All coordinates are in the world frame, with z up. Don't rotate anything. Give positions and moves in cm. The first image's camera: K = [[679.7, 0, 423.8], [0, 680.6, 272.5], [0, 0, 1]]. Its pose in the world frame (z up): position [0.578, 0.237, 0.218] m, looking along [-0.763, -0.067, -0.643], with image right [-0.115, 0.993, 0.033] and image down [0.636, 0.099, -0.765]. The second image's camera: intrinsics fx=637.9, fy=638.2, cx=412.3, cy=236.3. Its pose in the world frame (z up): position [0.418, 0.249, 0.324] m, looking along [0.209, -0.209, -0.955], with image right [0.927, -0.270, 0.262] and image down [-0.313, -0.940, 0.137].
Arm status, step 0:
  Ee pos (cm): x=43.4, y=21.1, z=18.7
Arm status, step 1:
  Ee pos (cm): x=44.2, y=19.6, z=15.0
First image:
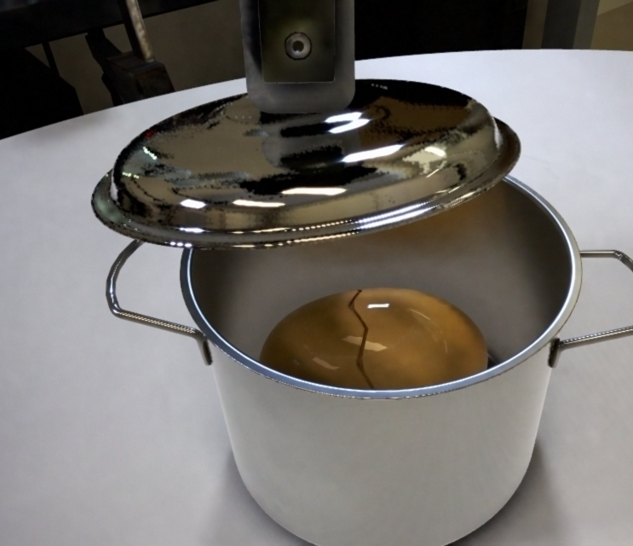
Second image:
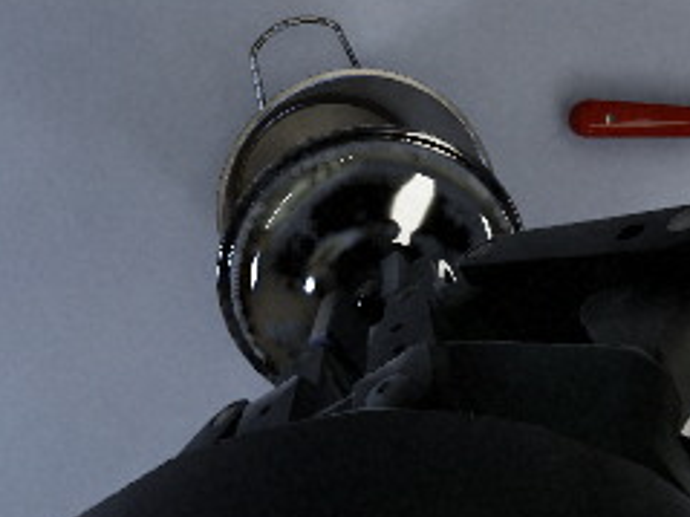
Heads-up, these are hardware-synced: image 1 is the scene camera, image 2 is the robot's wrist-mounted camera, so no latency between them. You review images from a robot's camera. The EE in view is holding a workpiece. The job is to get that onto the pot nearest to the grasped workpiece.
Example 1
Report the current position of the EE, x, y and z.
x=44.2, y=19.6, z=15.0
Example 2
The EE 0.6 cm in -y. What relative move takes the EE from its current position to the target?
x=0.0, y=-0.6, z=0.0
